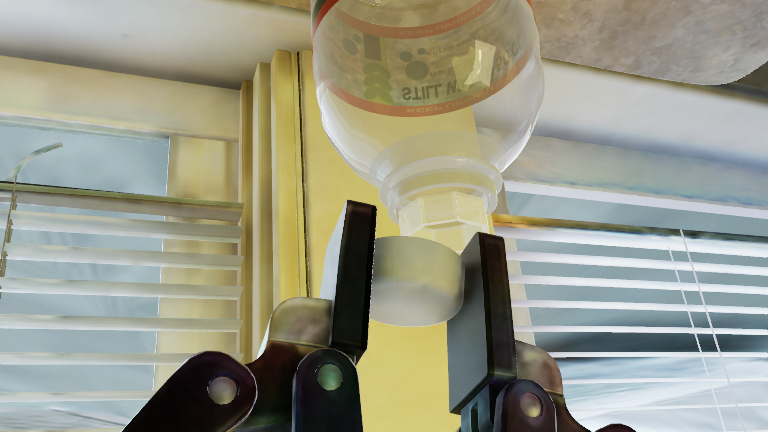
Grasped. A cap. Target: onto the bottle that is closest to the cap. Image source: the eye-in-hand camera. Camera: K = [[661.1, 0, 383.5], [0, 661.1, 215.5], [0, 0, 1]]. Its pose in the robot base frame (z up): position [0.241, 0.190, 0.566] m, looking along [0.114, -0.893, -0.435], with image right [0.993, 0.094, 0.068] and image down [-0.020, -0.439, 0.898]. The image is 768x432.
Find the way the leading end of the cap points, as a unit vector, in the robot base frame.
[0.16, -0.10, -0.98]

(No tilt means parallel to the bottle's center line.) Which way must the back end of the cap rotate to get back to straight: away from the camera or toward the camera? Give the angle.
Away from the camera, 8°

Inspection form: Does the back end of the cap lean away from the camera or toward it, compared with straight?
The back end leans 8° toward the camera.

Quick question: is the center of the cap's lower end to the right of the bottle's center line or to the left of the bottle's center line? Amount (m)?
Left, 0.0103 m

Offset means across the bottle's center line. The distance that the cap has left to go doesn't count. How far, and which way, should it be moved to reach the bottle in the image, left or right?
10.3 mm right

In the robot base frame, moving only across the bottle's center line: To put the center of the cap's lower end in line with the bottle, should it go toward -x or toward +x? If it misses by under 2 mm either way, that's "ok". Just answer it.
+x

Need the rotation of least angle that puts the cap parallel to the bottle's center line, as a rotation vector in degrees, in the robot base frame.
[6, 9, 0]

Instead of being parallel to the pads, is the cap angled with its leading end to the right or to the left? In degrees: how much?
Right, 1°

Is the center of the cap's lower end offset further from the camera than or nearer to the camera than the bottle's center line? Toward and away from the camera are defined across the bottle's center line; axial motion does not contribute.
Nearer

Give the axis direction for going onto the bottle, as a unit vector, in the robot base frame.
[0.00, 0.00, -1.00]

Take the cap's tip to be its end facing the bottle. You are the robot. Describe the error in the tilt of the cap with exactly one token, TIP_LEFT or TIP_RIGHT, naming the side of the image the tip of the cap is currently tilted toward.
TIP_RIGHT

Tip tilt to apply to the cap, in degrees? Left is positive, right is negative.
+8°
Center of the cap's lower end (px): [406, 264]
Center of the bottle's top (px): [446, 238]
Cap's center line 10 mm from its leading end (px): [403, 302]
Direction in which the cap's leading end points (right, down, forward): [0.09, -0.84, 0.54]
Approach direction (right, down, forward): [-0.07, -0.90, 0.43]
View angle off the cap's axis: 62°
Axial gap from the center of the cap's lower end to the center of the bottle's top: 0.0066 m
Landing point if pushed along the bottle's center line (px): [404, 240]
